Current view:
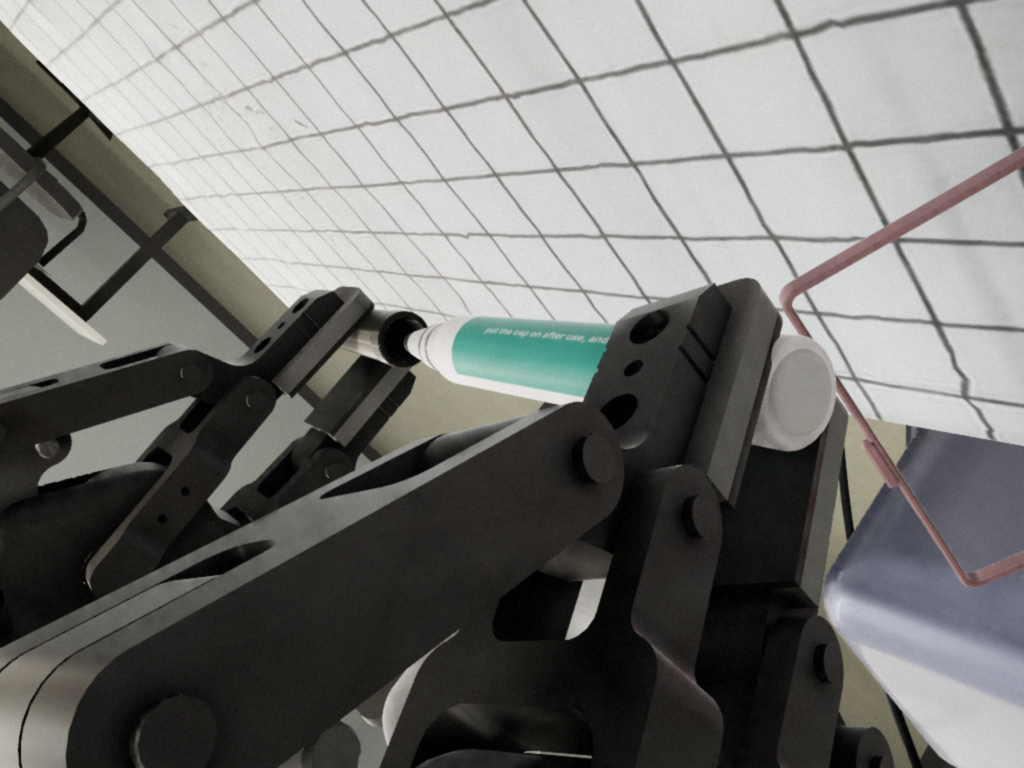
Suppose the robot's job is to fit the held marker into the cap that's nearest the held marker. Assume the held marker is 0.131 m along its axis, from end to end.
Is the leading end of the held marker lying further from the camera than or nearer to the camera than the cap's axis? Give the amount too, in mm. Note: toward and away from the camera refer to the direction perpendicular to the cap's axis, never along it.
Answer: Nearer, 8 mm

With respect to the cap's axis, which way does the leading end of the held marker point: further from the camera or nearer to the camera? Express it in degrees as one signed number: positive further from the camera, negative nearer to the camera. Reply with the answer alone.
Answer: 0
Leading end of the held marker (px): (405, 342)
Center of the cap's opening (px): (405, 339)
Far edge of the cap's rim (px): (425, 343)
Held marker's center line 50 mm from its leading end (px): (504, 355)
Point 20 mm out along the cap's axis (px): (438, 346)
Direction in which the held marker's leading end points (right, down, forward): [-0.52, -0.09, 0.85]

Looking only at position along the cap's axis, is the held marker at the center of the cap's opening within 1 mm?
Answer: No
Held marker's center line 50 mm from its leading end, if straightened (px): (505, 361)
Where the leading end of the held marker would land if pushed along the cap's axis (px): (379, 336)
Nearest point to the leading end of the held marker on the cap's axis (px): (432, 345)
